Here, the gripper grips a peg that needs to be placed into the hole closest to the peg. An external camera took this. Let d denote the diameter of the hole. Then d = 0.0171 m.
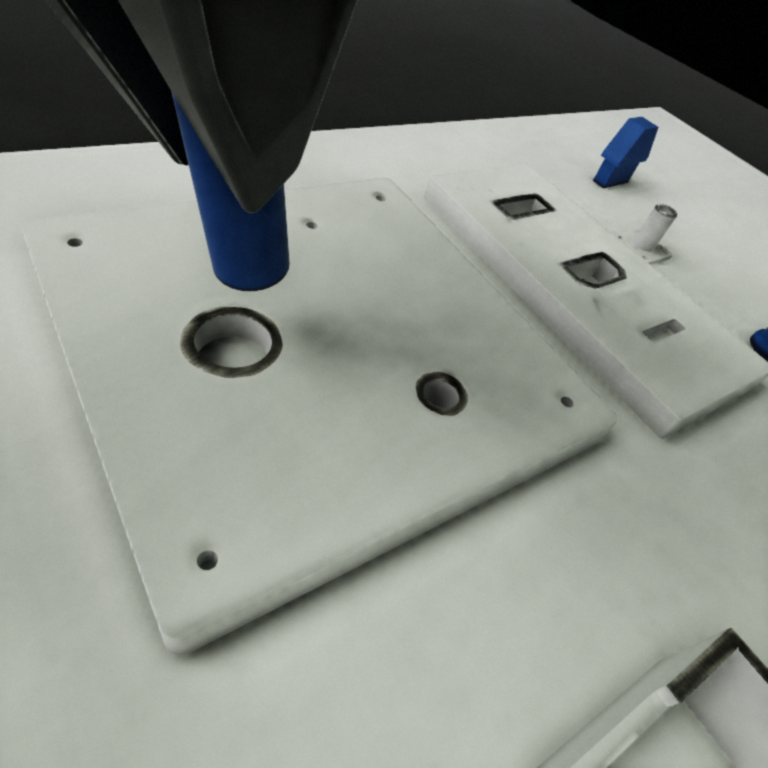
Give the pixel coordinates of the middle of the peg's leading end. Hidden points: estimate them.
[251, 265]

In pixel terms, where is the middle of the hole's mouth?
[233, 339]

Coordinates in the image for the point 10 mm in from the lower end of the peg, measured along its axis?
[246, 227]

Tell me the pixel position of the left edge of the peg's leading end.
[212, 265]

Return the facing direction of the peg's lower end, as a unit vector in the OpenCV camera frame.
[-0.09, 0.55, 0.83]

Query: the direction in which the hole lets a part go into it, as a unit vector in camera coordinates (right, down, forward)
[-0.21, 0.64, 0.74]

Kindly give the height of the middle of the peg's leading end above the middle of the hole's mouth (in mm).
19

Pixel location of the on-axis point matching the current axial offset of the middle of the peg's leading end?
[234, 274]

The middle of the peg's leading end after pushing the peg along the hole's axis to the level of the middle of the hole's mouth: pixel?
[249, 329]

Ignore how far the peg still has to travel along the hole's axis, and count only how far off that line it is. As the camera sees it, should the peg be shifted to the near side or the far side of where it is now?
the near side

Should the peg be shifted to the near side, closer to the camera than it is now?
Yes

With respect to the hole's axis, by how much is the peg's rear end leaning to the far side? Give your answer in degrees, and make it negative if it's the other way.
-6

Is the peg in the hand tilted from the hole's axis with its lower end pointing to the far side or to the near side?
Far side

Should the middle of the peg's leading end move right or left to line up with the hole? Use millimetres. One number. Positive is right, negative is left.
-3

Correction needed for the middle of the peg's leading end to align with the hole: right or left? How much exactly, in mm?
3 mm left

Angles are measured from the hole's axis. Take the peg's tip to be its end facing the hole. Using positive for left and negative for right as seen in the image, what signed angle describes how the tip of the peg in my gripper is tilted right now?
-8°

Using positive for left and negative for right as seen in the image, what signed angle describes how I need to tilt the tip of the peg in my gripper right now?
8°
